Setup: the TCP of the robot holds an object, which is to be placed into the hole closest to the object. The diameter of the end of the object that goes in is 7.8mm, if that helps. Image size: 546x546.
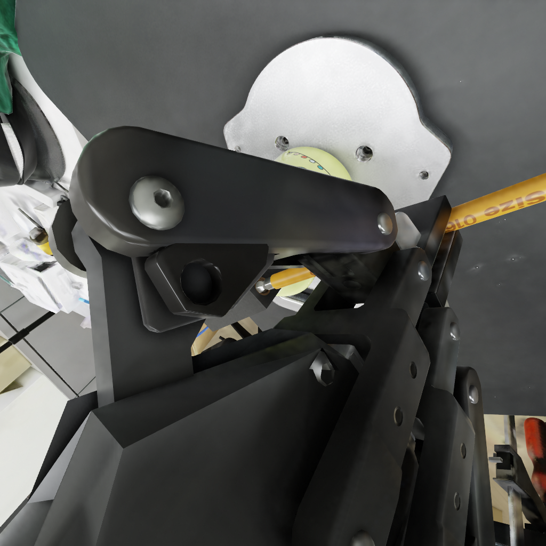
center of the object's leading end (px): (258, 287)
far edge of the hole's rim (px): (267, 283)
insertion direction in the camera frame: [-0.61, 0.33, 0.72]
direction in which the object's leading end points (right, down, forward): [-0.74, 0.28, 0.61]
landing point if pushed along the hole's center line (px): (257, 288)
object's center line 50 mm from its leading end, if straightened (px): (328, 251)
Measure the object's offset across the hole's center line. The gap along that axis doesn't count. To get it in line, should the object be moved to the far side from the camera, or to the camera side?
To the far side from the camera, 3.8 mm.
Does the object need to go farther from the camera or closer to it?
Farther from the camera, by 3.8 mm.
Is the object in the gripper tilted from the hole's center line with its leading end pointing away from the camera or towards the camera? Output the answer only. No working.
towards
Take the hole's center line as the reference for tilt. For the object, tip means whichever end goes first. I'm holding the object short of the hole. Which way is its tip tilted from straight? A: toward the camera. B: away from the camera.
A
